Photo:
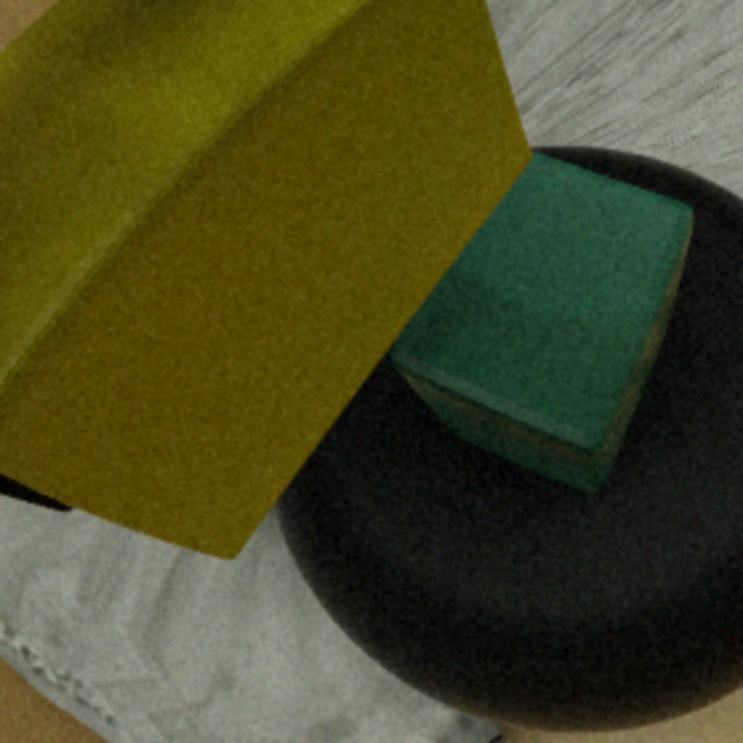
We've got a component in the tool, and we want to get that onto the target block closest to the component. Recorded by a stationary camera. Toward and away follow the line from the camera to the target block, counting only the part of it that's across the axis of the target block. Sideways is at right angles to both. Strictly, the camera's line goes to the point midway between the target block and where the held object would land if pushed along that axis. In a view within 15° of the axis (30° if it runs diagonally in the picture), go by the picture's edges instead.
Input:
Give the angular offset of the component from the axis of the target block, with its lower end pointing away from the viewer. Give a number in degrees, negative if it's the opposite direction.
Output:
-6
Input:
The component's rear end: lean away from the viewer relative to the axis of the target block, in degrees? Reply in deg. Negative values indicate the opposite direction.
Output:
+6
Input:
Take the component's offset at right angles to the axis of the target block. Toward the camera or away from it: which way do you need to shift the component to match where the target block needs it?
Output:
Away
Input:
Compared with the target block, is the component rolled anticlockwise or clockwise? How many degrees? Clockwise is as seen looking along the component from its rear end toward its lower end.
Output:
7 deg clockwise
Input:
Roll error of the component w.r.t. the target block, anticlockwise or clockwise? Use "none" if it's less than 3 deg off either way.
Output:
clockwise
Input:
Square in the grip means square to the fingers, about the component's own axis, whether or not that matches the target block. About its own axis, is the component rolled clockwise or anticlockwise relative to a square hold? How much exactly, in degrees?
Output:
8 deg clockwise
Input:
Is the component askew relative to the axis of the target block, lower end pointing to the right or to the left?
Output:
right
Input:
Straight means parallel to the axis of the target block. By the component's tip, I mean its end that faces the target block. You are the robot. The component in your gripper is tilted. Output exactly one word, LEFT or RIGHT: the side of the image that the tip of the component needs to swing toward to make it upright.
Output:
LEFT
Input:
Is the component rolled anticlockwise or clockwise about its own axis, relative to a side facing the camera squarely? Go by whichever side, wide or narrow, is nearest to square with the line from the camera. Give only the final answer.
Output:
anticlockwise
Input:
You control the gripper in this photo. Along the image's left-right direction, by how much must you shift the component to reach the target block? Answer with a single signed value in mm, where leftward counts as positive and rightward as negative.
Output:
-25 mm
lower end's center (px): (259, 256)
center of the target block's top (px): (547, 278)
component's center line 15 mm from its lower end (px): (147, 120)
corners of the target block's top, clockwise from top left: (514, 140), (697, 202), (595, 452), (381, 354)
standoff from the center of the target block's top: 34 mm
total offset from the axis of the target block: 26 mm
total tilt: 8 deg
